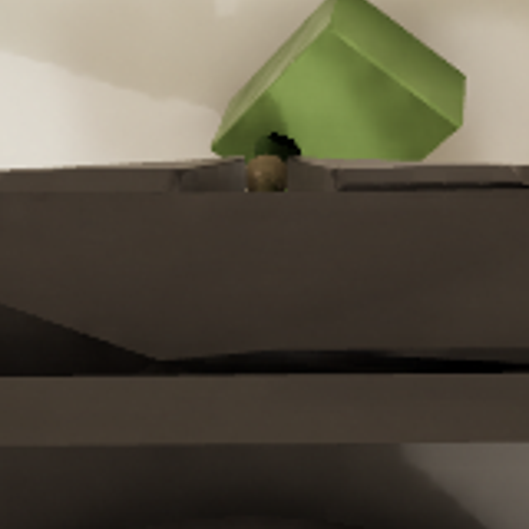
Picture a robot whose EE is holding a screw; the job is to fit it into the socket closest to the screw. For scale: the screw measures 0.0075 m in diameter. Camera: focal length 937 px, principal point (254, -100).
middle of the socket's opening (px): (277, 153)
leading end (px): (266, 175)
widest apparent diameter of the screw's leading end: 46 px
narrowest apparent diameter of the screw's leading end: 43 px
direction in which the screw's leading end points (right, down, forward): [0.01, -0.17, 0.99]
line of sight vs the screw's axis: 25.9°
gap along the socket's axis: 6.0 mm
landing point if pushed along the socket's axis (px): (274, 152)
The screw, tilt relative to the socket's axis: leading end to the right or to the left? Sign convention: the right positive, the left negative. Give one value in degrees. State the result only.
-8.4
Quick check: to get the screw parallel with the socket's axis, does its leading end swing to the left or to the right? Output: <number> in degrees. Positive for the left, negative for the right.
-8.4
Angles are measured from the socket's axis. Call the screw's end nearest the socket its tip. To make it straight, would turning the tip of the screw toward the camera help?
Yes
